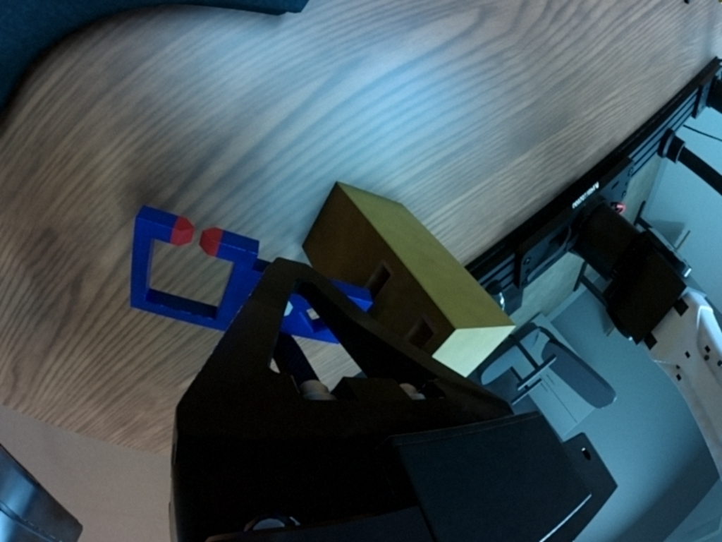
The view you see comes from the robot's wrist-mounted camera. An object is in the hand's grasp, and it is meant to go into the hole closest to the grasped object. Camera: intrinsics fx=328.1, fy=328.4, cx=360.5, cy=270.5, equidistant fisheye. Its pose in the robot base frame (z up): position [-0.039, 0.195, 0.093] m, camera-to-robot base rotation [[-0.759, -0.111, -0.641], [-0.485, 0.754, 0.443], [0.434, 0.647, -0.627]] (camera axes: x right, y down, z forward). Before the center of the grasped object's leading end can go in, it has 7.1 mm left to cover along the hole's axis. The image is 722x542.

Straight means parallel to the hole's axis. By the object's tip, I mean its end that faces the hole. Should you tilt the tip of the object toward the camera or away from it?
away
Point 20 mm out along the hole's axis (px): x=328, y=291
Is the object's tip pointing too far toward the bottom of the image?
Yes
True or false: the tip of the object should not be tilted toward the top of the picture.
False
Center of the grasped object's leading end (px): x=353, y=318
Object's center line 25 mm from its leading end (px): x=295, y=304
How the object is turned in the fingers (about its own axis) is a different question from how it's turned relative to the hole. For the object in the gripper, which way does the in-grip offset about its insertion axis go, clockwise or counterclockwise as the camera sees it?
clockwise
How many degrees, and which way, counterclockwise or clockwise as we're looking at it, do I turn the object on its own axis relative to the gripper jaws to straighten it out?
7 degrees counterclockwise
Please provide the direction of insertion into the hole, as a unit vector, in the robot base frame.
[-1.00, 0.00, 0.00]
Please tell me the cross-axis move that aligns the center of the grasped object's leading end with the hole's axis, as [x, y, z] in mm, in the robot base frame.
[0.0, -7.4, -6.9]
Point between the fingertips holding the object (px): x=274, y=297
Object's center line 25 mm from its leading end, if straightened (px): x=299, y=316
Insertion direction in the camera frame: [0.76, 0.11, 0.64]
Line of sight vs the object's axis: 62°
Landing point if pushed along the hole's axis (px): x=366, y=319
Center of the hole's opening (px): x=367, y=294
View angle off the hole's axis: 48°
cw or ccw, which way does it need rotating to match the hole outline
ccw
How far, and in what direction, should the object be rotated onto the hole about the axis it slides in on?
6 degrees counterclockwise
